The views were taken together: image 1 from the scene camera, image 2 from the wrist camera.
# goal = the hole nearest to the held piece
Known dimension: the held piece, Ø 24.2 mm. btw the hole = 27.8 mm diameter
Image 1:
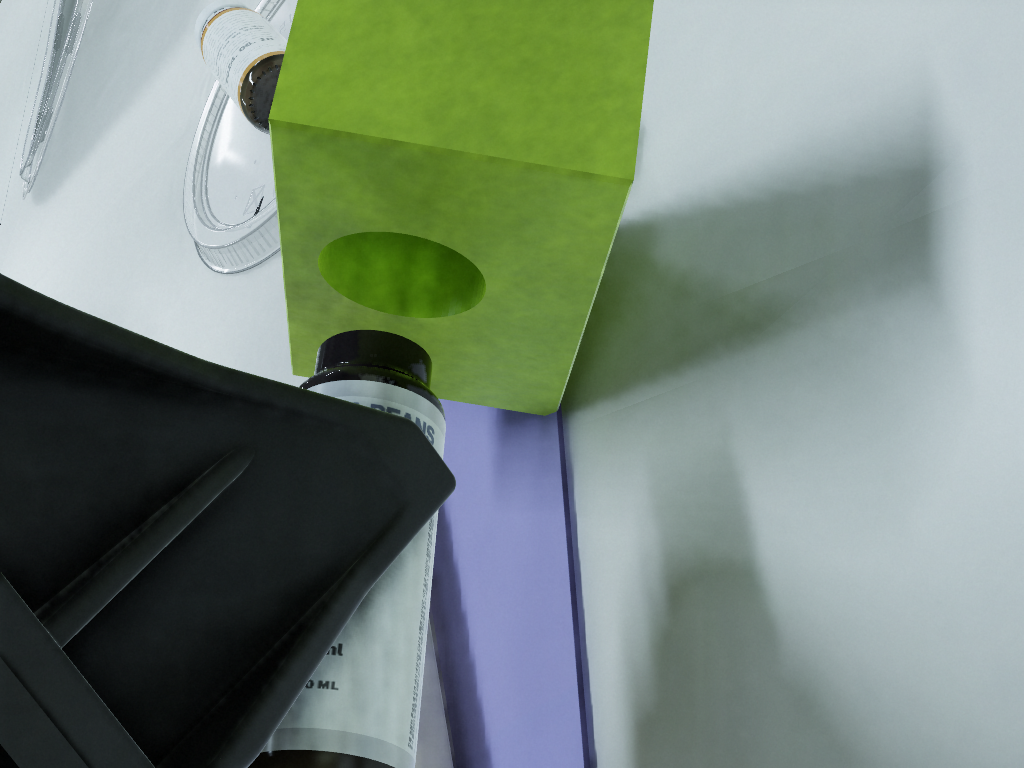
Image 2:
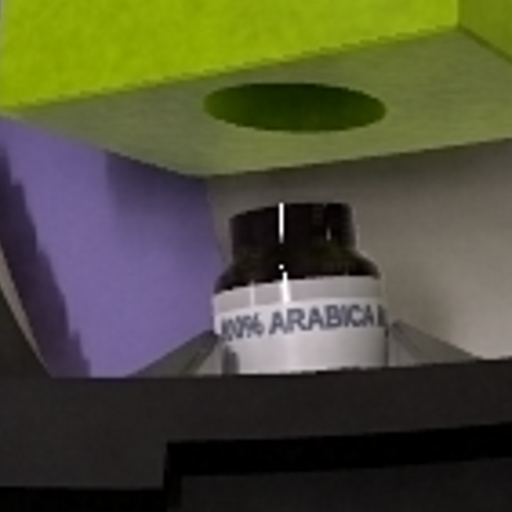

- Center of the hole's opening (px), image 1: (402,277)
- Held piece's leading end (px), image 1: (374,362)
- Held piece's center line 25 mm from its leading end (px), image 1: (357,503)
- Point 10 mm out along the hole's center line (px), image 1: (391,330)
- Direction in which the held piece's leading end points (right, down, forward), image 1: [0.05, -0.85, 0.53]
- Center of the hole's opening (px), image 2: (294,109)
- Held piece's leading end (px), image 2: (291,216)
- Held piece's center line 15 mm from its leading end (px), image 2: (301,319)
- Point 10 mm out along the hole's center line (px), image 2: (291,175)
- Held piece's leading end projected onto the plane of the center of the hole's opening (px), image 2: (295,105)
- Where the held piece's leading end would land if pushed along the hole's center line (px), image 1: (392,271)

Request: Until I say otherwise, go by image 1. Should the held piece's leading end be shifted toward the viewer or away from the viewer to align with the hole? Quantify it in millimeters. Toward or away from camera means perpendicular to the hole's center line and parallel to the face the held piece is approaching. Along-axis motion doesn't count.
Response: Away, 1 mm

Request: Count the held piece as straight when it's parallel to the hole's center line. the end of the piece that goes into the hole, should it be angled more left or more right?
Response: right

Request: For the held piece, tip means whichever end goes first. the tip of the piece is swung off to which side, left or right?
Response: left

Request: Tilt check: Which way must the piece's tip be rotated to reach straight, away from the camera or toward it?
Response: The tip must be rotated 7° toward the camera.
